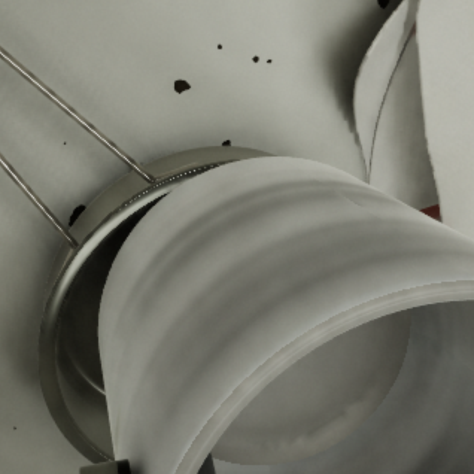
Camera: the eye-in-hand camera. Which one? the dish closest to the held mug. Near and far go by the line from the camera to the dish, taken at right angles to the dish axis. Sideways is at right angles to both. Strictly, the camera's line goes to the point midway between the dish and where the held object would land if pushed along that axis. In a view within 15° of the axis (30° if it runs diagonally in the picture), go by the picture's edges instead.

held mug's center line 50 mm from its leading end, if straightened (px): [358, 450]
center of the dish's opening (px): [231, 338]
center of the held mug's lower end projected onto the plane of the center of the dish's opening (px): [251, 298]

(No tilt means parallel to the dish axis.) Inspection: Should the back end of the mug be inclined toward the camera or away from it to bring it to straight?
The back end should be inclined 12° away from the camera.

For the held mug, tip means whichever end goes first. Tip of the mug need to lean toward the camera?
Yes

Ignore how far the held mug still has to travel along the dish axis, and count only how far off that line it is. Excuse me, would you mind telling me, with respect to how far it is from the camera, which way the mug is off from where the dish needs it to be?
Too near the camera

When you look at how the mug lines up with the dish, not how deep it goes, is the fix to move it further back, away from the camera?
Yes
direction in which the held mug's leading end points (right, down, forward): [-0.22, -0.22, 0.95]
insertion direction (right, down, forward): [-0.33, -0.39, 0.86]
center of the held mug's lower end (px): [266, 319]

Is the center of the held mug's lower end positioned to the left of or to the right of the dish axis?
right

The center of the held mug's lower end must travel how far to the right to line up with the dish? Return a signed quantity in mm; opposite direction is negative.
-10
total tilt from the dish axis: 12 degrees
